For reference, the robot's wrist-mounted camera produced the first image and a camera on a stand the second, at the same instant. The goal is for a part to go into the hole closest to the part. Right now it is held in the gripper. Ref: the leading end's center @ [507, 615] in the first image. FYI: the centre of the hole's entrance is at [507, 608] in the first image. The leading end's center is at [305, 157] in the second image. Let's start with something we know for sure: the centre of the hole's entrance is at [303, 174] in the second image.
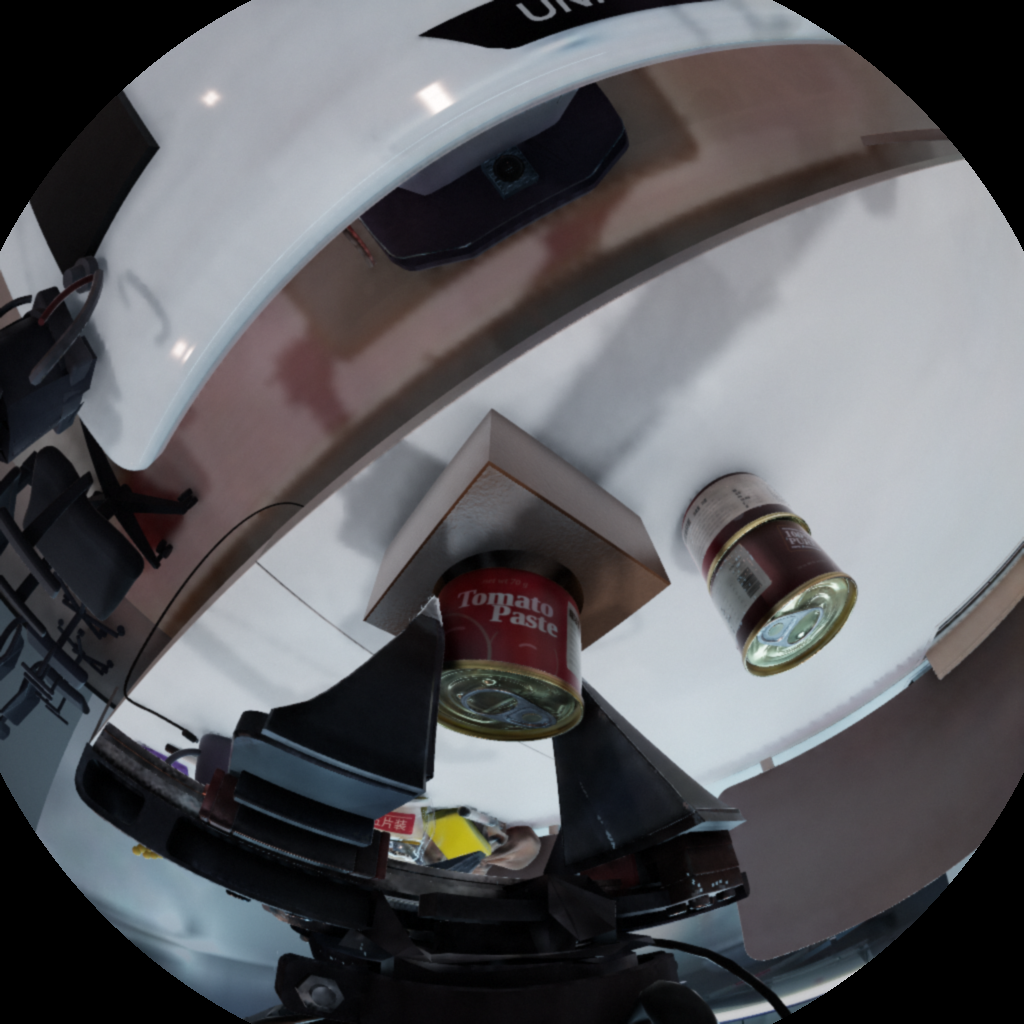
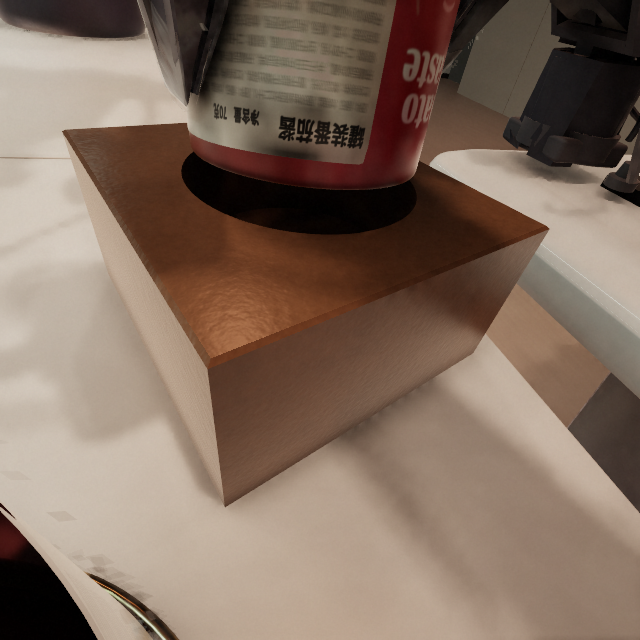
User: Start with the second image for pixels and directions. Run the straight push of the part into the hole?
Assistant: Not yet. Tilt the part's rear end 7° toward the viewer, pivoting on its leading end. Then push it straight in.

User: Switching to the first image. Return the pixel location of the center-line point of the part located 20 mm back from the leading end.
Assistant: [501, 662]

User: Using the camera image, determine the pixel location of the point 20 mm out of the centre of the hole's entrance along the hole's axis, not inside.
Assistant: [508, 651]

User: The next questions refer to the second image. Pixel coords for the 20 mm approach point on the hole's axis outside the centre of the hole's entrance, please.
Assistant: [312, 79]

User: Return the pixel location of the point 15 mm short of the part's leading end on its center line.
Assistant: [312, 83]

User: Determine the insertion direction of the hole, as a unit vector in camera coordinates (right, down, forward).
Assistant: [-0.13, 0.73, 0.68]

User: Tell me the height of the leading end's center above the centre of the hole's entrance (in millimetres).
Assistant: 4.0

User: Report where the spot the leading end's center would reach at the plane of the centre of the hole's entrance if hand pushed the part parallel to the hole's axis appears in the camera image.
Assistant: [304, 174]

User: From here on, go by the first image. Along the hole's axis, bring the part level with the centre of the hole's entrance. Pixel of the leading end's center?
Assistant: [507, 607]

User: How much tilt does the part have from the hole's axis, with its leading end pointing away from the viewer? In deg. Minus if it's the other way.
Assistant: -3

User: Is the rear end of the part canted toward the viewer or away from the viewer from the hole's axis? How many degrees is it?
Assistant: 3° away
